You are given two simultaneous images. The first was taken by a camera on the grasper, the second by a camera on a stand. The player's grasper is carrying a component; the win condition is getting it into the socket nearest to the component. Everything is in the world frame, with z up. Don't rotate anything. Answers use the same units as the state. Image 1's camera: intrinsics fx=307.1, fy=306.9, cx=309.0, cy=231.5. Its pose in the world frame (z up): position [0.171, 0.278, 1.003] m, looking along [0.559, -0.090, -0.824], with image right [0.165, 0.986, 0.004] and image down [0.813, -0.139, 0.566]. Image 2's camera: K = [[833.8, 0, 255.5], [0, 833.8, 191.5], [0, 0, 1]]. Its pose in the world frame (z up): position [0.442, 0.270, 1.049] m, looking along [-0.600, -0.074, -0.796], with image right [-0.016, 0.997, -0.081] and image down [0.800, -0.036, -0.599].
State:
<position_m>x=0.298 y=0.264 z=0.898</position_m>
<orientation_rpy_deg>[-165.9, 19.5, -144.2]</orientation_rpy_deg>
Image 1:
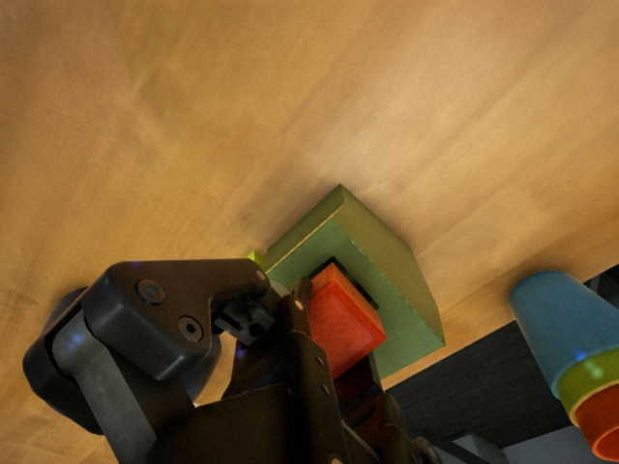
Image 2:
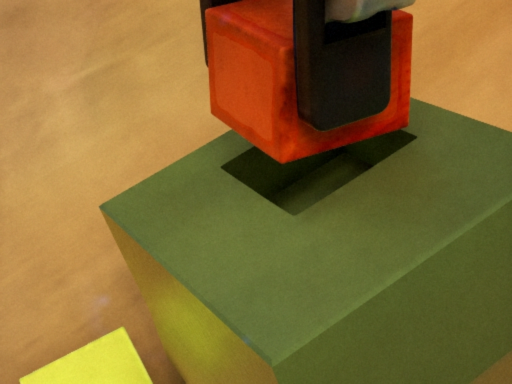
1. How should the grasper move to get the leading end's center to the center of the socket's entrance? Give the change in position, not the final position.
x=0.003 y=0.002 z=-0.009

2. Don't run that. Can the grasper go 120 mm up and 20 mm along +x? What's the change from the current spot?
x=0.020 y=0.000 z=0.120
